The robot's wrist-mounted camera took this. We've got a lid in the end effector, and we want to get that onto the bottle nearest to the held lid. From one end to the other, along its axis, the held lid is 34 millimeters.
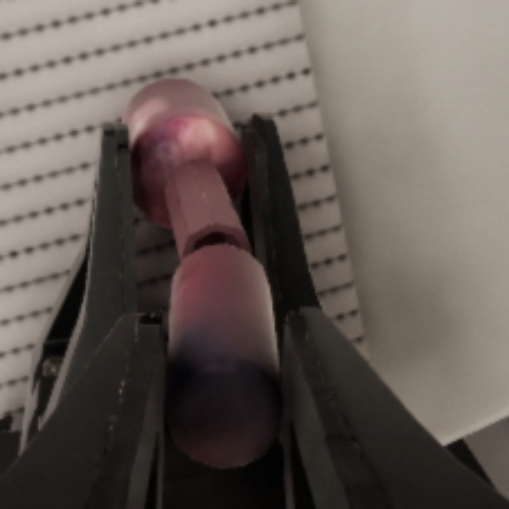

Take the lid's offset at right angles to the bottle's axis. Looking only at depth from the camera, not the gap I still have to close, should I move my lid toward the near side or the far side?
Toward the near side.

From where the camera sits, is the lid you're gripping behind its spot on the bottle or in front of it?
Behind

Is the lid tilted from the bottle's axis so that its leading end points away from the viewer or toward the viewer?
Away

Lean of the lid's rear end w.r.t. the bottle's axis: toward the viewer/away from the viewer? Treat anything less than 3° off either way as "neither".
Toward

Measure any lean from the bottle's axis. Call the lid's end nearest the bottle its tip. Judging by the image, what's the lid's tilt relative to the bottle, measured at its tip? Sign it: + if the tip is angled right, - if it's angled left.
7°

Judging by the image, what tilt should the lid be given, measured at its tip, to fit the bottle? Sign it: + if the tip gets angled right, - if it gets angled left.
-7°

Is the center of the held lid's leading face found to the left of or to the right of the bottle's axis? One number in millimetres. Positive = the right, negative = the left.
-1.2

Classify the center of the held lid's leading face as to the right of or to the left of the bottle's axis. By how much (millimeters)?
Left, 1.2 mm
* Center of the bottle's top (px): [216, 256]
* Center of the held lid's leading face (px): [220, 289]
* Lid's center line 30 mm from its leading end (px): [223, 399]
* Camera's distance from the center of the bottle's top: 12.8 cm
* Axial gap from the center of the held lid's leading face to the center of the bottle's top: 6.3 mm
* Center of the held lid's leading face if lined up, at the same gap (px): [223, 275]
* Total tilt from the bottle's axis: 11°
